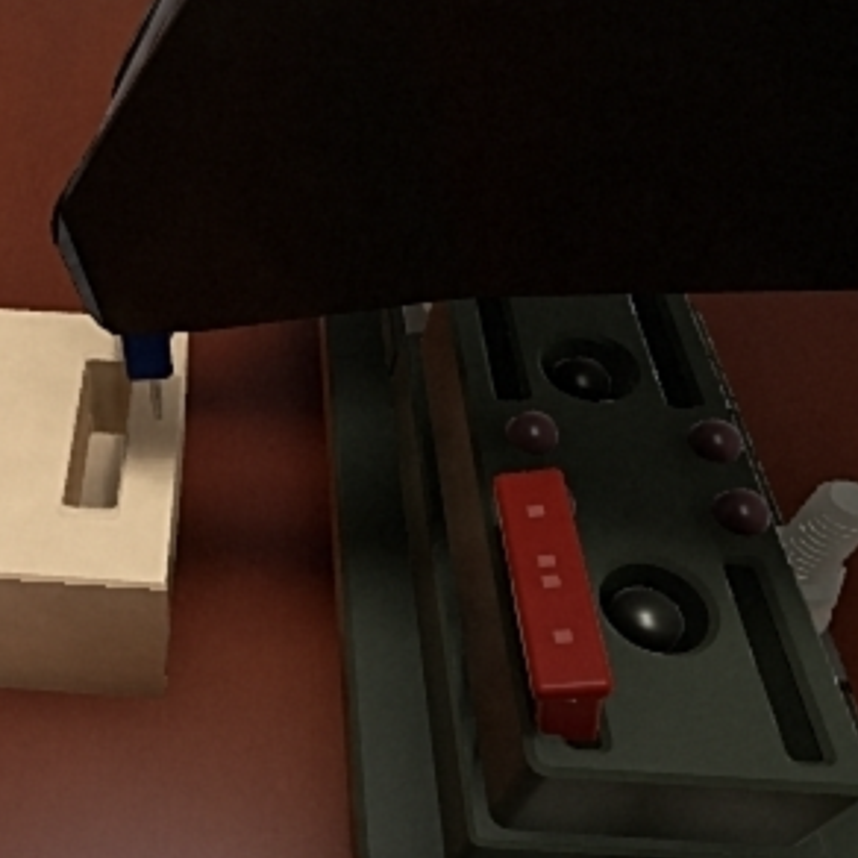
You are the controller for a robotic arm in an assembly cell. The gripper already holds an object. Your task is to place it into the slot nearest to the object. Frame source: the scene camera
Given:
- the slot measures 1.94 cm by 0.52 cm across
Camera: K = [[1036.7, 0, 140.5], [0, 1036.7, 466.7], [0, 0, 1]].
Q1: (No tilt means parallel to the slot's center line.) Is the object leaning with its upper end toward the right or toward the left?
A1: Its upper end is leaning toward the left.

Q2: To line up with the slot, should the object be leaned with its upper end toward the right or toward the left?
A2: Its upper end should be leaned toward the right.

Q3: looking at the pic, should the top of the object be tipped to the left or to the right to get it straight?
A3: right

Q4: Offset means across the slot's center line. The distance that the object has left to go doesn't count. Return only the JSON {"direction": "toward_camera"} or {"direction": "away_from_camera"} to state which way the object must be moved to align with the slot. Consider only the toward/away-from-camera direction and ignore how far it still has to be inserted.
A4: {"direction": "toward_camera"}

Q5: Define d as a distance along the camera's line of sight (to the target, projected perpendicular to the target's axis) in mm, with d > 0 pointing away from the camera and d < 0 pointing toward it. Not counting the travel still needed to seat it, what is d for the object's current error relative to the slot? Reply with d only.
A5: 4.6

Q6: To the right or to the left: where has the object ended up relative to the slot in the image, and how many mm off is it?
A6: To the right, 5.9 mm

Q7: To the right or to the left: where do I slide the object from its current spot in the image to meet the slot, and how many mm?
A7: To the left, 5.9 mm

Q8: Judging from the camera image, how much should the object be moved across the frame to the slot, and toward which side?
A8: 5.9 mm toward the left

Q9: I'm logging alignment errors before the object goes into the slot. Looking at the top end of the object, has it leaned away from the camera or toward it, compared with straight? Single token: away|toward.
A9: away

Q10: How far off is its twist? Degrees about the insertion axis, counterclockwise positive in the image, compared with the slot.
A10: +5

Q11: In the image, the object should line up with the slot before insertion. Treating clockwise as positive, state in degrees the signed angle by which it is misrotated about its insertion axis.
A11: -5°
